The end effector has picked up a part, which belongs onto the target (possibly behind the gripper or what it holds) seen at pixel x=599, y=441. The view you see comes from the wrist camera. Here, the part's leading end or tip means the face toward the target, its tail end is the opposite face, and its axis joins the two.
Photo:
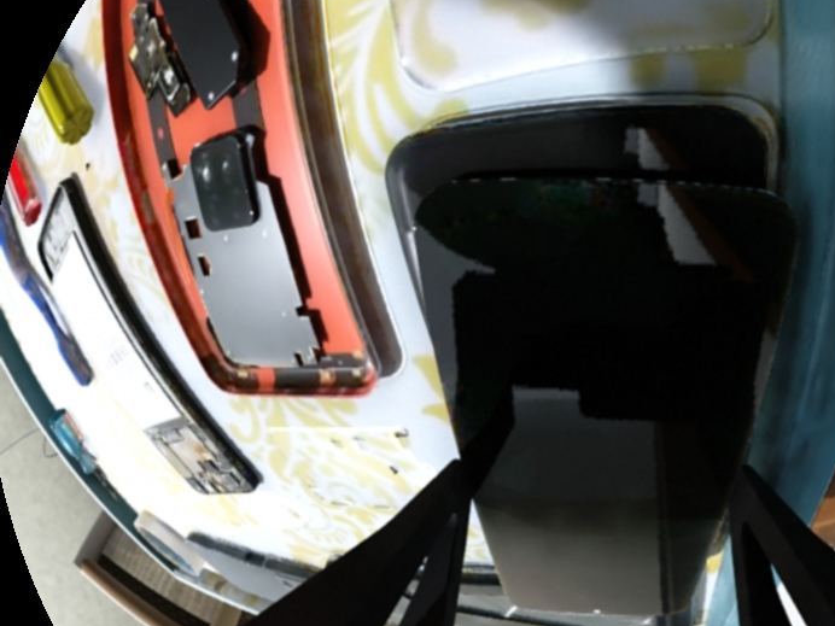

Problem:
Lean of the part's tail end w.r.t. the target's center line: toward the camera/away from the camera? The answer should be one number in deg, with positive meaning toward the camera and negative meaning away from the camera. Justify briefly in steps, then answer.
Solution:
Leading end at (599, 492)
10 mm back along its center line: (598, 521)
If it were straight, that would be at (599, 522)
The difference has a component of 1.2 px toward the camera
At about 1.97 px/mm, that's 1.2 / 1.97 = 0.6 mm
Its tail end leans asin(0.6 / 10) = 3° that way, so its leading end points away from the camera
So: 3
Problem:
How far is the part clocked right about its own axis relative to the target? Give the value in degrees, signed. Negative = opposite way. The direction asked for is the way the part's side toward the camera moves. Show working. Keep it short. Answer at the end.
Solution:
Across its leading end, its midline runs from (470, 483) to (731, 492)
Matched to the target, that would run from (473, 491) to (732, 485)
So it's rolled about 5° right
So: 5
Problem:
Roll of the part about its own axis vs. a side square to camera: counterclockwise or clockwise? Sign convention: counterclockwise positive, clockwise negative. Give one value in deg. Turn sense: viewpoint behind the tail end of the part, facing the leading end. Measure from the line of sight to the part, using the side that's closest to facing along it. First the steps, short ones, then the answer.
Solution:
Across its leading end, its midline runs from (470, 483) to (731, 492)
Square to the camera, that would run from (469, 481) to (730, 494)
So it's rolled about 1° counterclockwise
So: 1
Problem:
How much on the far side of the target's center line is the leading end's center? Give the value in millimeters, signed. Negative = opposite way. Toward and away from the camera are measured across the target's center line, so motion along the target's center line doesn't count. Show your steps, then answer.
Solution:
Leading end at (599, 492), target at (599, 441)
Gap along the axis ≈ 8.6 mm
Pushed straight on, it lands at (600, 468)
Its miss has a component of 26.9 px away from the camera
Scale that way ≈ 2.3 px/mm
Offset = 26.9 / 2.3 = 11.7 mm
So: 11.7
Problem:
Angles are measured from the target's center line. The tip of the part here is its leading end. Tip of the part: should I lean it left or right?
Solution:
Left.
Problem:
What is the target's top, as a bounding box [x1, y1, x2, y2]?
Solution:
[373, 106, 774, 572]
